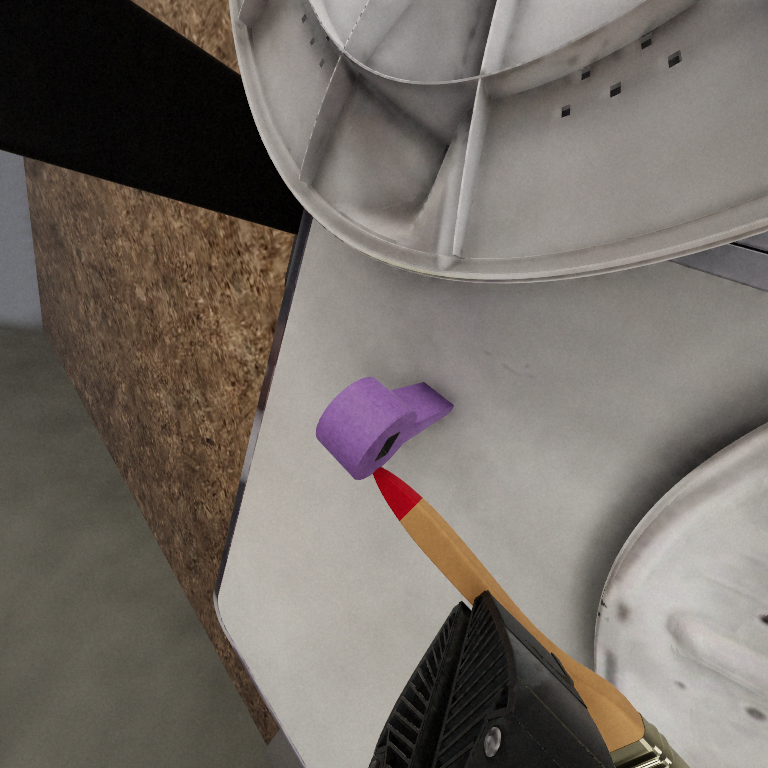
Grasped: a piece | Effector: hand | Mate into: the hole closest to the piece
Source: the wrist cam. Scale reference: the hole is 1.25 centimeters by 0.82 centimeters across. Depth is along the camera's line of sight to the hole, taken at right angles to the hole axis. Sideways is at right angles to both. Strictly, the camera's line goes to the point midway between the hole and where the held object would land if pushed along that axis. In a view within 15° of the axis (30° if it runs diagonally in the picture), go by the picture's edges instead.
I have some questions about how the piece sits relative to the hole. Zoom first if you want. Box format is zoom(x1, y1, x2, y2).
zoom(320, 400, 490, 570)
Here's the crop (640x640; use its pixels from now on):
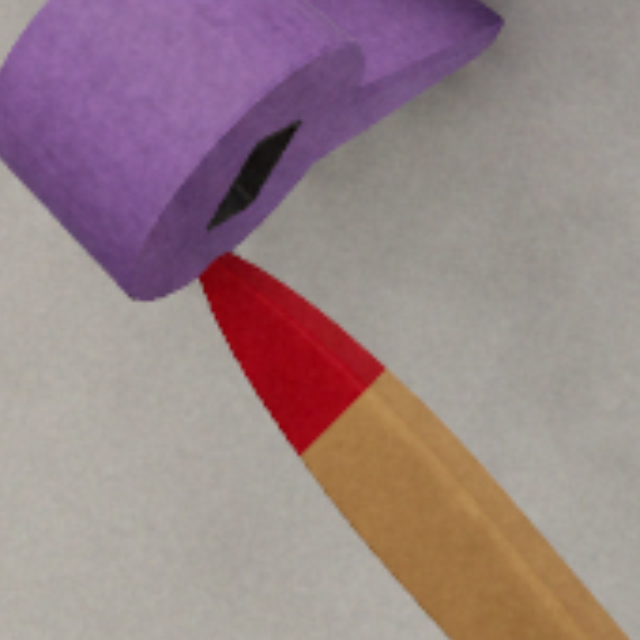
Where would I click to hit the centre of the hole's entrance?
[254, 175]
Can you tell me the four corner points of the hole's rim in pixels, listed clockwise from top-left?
[256, 146], [298, 124], [251, 201], [209, 226]
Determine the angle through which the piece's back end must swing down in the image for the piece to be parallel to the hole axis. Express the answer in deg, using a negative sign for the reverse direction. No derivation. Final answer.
-4
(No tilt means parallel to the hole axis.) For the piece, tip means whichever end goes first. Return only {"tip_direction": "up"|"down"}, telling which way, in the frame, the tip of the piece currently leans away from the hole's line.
{"tip_direction": "up"}
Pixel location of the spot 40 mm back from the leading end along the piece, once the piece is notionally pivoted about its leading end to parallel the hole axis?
[509, 562]
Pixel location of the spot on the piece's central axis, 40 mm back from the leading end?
[487, 578]
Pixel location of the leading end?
[213, 264]
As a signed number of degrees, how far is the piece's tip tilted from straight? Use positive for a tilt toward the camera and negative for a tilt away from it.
+5°
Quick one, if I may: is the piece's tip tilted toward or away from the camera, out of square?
Toward
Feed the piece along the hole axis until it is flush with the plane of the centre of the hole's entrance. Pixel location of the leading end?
[191, 242]
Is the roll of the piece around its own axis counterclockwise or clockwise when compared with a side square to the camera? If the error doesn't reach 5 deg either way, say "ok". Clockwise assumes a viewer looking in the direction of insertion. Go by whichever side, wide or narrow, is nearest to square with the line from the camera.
counterclockwise
